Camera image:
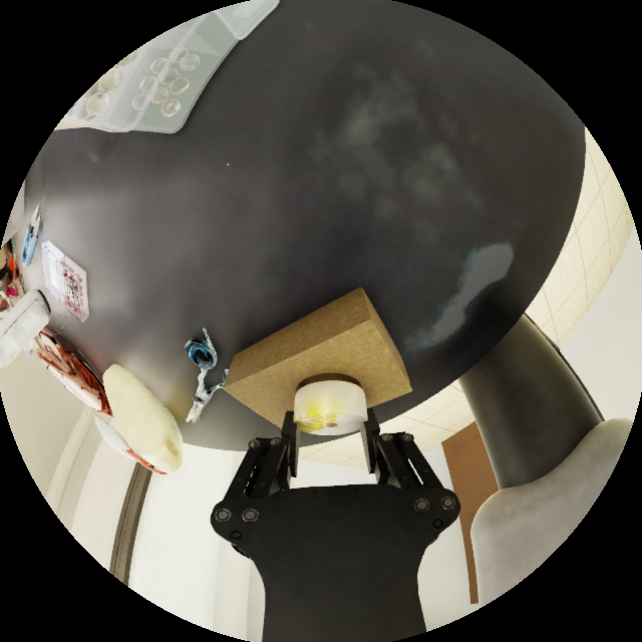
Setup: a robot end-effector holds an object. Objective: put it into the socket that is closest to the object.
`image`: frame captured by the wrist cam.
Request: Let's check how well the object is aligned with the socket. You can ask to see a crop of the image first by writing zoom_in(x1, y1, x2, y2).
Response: zoom_in(290, 340, 420, 470)
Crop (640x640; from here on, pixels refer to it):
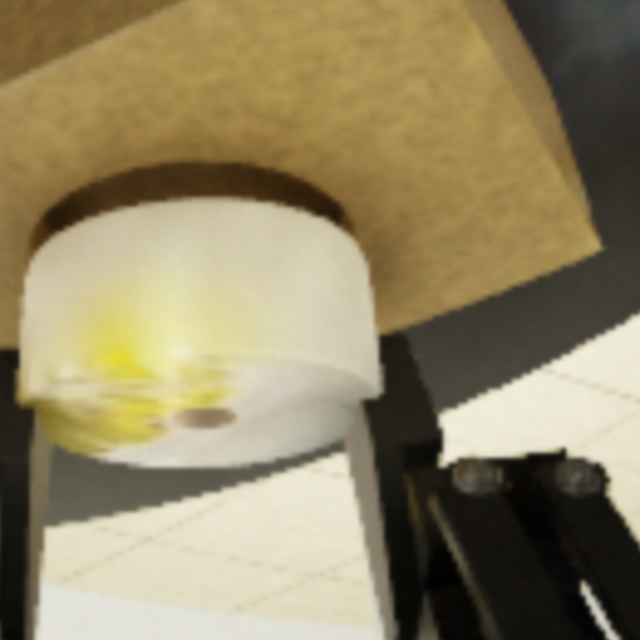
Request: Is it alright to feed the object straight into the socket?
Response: Not yet. Tilt the object's back end 8° to the near side, pivoting on its leading end. Shift the object 3.3 mm to the far side. Then guide it straight in.
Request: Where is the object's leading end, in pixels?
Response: [196, 280]
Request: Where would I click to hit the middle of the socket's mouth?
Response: [193, 265]
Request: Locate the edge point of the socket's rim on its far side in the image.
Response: [195, 349]
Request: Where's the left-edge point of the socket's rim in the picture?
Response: [27, 267]
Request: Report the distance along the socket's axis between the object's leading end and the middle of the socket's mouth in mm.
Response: 4.5 mm
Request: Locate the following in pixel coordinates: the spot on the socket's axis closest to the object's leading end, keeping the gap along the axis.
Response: [194, 294]
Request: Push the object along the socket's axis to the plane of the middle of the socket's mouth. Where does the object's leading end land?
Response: [195, 250]
